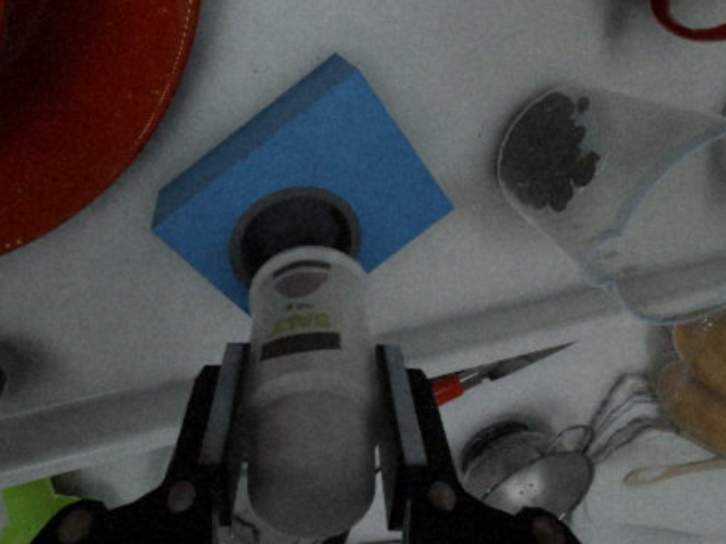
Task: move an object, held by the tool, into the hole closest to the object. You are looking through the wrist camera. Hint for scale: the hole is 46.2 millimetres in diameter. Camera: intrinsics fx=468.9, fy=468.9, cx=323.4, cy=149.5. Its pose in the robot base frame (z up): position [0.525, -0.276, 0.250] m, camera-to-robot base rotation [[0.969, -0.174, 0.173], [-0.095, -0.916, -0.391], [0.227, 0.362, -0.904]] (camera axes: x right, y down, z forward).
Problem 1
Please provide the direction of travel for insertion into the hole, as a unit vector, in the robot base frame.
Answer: [0.00, 0.00, -1.00]
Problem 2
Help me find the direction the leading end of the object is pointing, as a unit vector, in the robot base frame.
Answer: [0.20, -0.03, -0.98]
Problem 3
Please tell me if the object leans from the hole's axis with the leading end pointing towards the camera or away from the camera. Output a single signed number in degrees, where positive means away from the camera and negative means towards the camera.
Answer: 3
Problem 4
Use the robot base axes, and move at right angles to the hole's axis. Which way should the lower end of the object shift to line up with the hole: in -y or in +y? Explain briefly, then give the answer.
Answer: Move right ≈ 0.6 mm, along [0.99, 0.14, 0.00]
Move away from the camera ≈ -4.1 mm, along [0.14, -0.99, 0.00]
y: 0.6 × 0.14 + -4.1 × -0.99 = 4.1 mm
=> +y
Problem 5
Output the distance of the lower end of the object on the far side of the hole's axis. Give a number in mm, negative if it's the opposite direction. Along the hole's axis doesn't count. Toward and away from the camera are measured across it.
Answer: 4.1
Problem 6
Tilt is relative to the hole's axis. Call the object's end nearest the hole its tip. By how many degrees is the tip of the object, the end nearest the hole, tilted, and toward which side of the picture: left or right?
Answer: 11° to the right
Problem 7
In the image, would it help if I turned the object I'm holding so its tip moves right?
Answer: No
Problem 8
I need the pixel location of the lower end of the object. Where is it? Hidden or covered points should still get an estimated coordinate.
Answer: [311, 297]
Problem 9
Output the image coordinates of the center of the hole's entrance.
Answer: [297, 247]
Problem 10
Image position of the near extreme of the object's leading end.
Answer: [295, 245]
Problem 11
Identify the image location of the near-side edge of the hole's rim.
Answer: [282, 199]
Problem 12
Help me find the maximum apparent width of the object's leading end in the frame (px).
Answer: 124
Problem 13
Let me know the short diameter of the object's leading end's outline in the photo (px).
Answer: 101
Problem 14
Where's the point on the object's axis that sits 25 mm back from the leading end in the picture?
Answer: [311, 349]
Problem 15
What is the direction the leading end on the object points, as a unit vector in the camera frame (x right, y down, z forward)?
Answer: [-0.03, -0.36, 0.93]
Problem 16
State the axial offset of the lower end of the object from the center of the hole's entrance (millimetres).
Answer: 26.6
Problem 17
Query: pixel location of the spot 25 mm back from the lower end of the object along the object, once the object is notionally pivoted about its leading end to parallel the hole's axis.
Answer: [327, 348]
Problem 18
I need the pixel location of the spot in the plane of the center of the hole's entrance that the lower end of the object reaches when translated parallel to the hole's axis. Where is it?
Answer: [298, 255]
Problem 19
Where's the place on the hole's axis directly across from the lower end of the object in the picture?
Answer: [310, 287]
